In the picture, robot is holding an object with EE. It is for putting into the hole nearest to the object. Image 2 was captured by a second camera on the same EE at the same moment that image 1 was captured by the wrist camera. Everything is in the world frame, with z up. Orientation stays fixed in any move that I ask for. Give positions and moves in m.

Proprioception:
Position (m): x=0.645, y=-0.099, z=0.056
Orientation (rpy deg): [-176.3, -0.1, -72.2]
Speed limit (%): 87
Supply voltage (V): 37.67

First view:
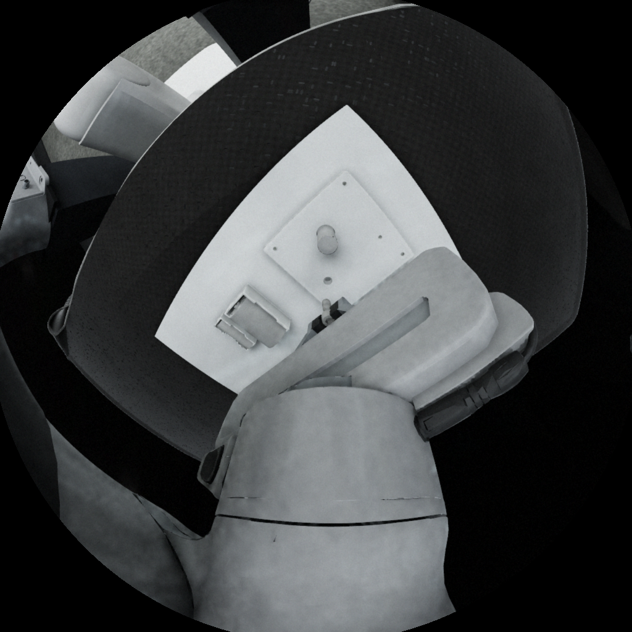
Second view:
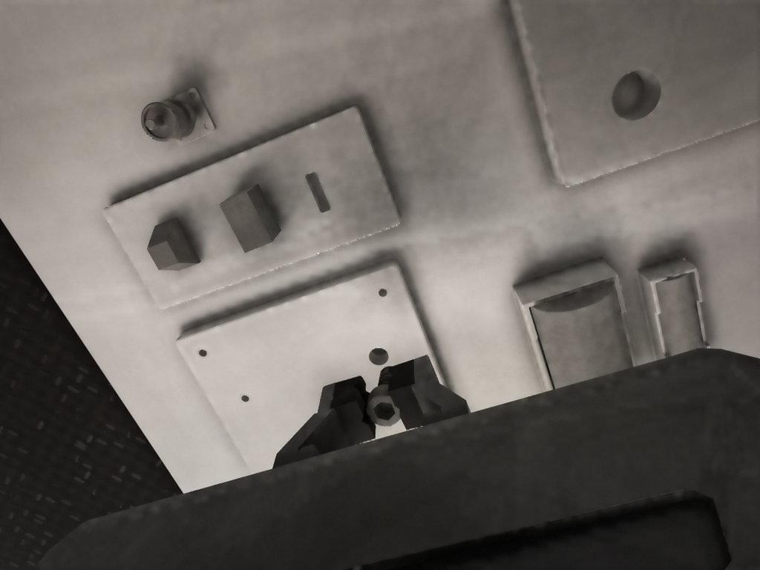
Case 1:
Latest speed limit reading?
87%
